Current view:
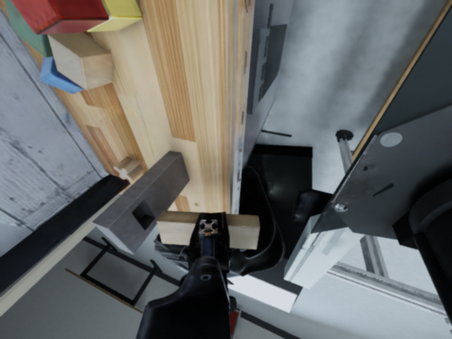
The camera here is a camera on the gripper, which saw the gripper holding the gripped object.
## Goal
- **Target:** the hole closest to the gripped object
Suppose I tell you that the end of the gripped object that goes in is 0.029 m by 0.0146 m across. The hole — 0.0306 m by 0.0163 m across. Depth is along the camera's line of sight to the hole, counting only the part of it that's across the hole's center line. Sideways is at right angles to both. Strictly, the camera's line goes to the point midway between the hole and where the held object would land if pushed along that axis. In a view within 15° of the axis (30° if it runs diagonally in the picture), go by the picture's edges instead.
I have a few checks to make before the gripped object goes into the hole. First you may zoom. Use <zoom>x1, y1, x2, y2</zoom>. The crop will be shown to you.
<zoom>80, 129, 290, 339</zoom>
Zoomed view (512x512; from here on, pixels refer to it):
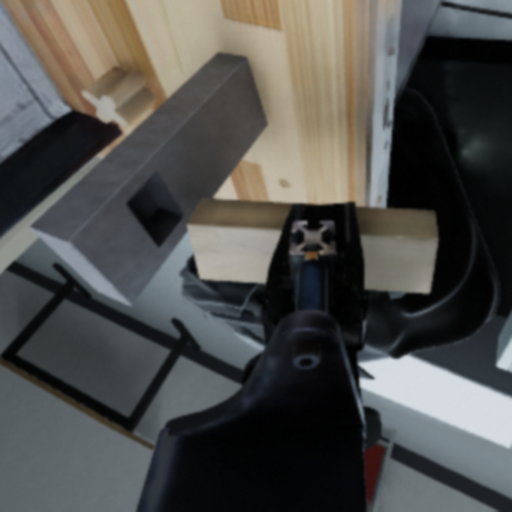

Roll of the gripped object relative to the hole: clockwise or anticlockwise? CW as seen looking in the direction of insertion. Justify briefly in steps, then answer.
Across its leading end, its midline runs from [192, 253] to [207, 224]
Matched to the hole, that would run from [193, 256] to [206, 222]
So it's rolled about 13° clockwise
Answer: clockwise

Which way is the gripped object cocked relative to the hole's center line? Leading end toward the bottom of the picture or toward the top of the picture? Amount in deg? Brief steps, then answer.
Leading end at [200, 238]
50 mm back along its center line: [328, 248]
If it were straight, that would be at [316, 278]
The difference has a component of 32.8 px toward the top of the picture
At about 2.98 px/mm, that's 32.8 / 2.98 = 11.0 mm
Its tail end leans asin(11.0 / 50) = 13° that way, so its leading end points toward the bottom of the picture
Answer: 13 deg down

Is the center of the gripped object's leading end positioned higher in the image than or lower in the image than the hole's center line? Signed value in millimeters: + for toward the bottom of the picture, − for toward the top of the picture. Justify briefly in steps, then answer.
Leading end at [200, 238], hole at [157, 210]
Gap along the axis ≈ 21.3 mm
Pushed straight in, it lands at [157, 223]
Its miss has a component of 13.2 px toward the bottom of the picture
Scale that way ≈ 2.74 px/mm
Offset = 13.2 / 2.74 = 4.8 mm
Answer: +4.8

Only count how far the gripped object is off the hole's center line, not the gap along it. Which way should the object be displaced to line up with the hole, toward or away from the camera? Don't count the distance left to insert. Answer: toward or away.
toward

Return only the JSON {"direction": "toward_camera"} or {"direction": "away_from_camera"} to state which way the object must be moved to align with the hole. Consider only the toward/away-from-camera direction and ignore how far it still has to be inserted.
{"direction": "toward_camera"}

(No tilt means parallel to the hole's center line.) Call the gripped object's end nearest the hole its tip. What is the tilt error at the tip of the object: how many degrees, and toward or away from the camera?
11° toward the camera

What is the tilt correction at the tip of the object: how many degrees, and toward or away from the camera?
11° away from the camera

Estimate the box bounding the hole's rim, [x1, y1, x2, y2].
[125, 170, 184, 248]

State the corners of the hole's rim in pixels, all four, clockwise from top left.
[156, 170], [184, 215], [158, 248], [125, 203]

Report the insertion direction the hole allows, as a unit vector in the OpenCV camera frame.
[-0.93, -0.17, 0.32]

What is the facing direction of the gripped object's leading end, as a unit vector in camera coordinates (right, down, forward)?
[-1.00, -0.05, 0.07]
